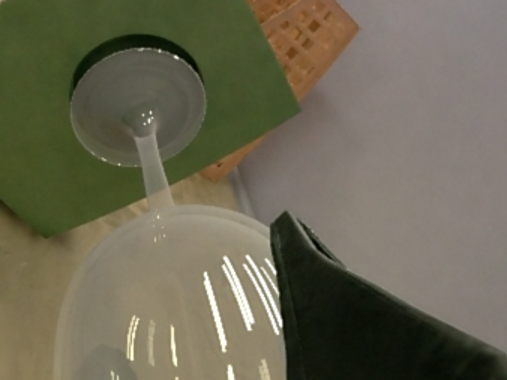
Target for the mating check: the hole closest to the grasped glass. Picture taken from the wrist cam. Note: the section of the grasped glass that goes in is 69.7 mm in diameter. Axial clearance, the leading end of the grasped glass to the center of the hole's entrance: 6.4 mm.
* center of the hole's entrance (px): [137, 98]
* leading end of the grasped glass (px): [138, 111]
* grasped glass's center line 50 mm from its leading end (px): [153, 172]
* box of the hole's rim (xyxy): [69, 34, 204, 151]
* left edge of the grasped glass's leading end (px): [71, 118]
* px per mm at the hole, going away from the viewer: 1.7
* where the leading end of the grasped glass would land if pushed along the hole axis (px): [138, 104]

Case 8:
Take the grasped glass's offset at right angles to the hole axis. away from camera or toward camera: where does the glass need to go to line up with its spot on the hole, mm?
toward camera, 4.0 mm

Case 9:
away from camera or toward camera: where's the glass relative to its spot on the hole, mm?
away from camera, 4.0 mm

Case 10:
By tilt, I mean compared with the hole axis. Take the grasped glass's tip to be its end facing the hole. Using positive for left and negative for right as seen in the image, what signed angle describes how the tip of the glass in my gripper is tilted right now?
5°

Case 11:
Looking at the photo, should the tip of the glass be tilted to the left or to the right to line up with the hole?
To the right.

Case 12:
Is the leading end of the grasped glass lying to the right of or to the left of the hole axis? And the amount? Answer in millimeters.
right, 0.2 mm

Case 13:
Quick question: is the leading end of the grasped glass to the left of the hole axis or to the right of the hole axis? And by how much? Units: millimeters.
right, 0.2 mm

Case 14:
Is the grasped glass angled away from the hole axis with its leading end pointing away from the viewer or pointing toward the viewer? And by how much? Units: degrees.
away, 1 deg

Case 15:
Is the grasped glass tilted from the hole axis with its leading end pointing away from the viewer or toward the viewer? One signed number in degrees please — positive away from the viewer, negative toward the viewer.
1
